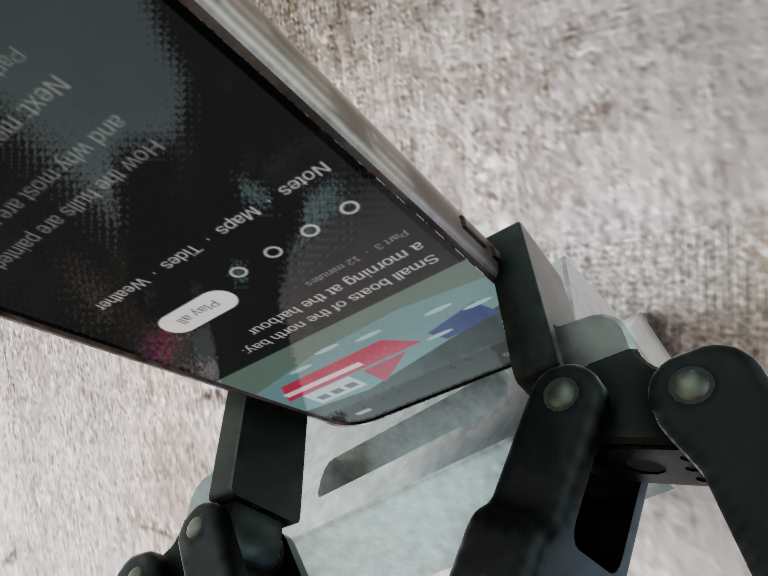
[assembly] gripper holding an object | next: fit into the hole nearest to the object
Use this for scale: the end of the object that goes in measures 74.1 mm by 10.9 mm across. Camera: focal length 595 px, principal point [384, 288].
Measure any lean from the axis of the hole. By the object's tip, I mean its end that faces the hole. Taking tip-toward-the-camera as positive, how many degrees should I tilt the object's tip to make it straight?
29 degrees
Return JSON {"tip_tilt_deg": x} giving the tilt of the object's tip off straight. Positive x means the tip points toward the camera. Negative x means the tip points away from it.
{"tip_tilt_deg": -29}
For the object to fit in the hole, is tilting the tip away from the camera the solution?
No
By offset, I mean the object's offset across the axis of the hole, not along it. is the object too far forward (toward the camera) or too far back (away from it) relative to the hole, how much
too far forward, 12 mm
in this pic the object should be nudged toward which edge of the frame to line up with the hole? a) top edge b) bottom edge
b
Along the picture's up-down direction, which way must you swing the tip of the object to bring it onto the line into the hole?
Downward
